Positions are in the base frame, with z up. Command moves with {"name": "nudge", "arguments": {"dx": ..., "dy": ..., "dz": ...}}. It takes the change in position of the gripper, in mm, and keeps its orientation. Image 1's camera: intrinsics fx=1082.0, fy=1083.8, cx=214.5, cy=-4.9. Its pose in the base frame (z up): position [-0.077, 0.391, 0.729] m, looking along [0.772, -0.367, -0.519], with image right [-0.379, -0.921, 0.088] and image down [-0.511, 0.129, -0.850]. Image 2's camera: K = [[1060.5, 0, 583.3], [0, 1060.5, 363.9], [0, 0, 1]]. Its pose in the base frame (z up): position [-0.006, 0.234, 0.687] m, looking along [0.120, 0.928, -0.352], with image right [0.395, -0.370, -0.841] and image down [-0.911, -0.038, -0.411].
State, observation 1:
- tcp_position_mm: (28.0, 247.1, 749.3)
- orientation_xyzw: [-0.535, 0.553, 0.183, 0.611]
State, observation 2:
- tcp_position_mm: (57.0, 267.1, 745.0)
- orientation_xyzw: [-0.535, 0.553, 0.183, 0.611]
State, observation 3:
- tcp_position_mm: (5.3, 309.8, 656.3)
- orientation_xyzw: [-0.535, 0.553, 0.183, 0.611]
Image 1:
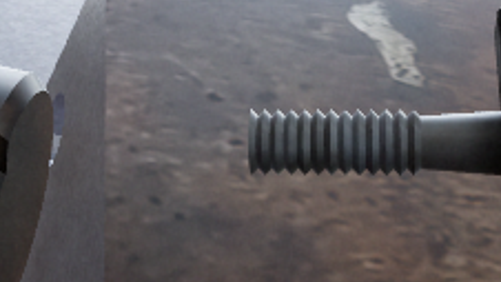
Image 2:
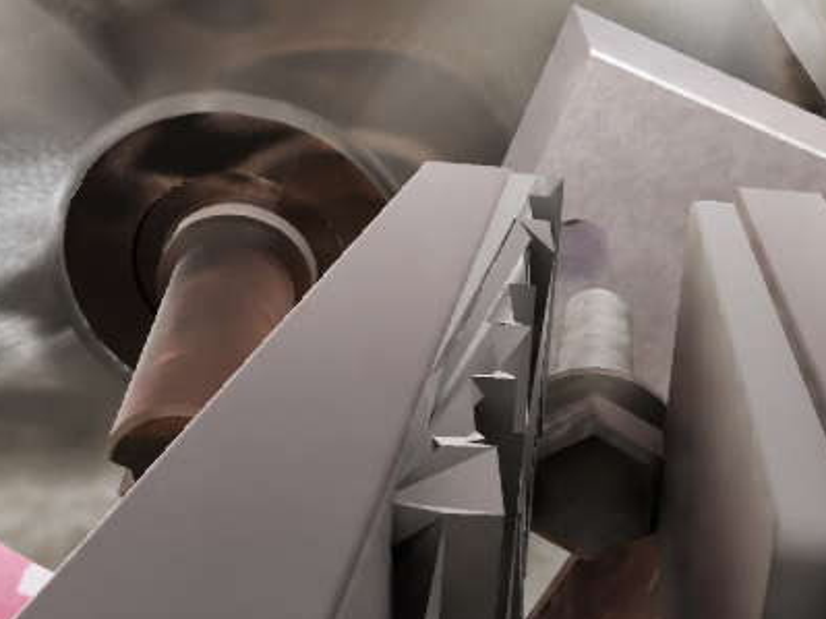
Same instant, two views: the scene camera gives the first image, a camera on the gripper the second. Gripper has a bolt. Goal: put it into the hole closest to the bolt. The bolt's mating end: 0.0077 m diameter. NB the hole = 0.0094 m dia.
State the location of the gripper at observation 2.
(57.0, 267.1, 745.0)
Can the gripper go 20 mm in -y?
{"name": "nudge", "arguments": {"dx": 0.0, "dy": -20.0, "dz": 0.0}}
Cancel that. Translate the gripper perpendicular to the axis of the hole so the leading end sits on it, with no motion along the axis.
{"name": "nudge", "arguments": {"dx": -2.1, "dy": 1.4, "dz": -1.7}}
